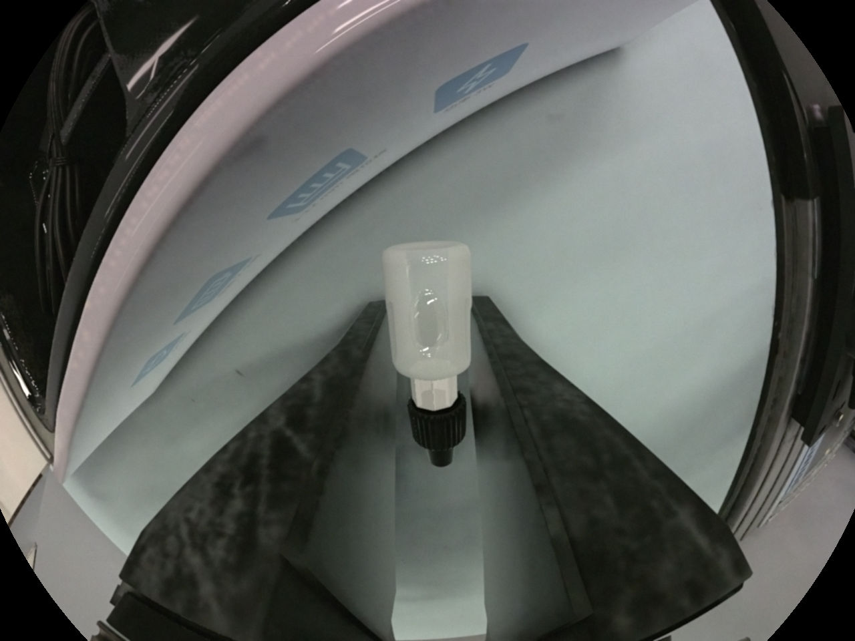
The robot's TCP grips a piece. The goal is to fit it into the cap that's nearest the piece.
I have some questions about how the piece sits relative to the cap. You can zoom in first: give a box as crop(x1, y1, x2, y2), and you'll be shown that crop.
crop(310, 210, 560, 460)
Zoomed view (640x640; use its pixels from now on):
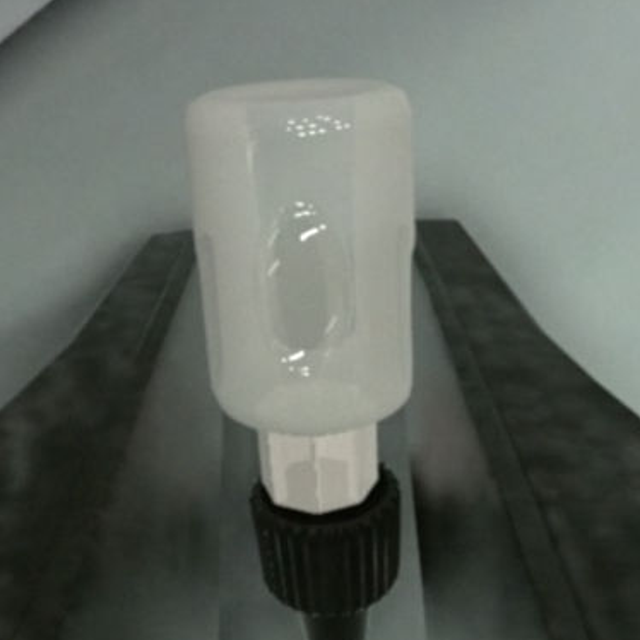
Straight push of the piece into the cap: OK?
Yes. It's lined up and straight, so push it straight in.
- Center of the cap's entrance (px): (324, 486)
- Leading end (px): (319, 480)
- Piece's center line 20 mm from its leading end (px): (309, 305)
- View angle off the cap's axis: 56°
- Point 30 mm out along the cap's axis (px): (301, 214)
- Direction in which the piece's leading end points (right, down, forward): [0.06, 0.94, 0.33]
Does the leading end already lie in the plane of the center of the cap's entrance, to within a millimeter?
Yes
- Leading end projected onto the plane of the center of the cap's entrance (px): (320, 485)
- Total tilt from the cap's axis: 1°
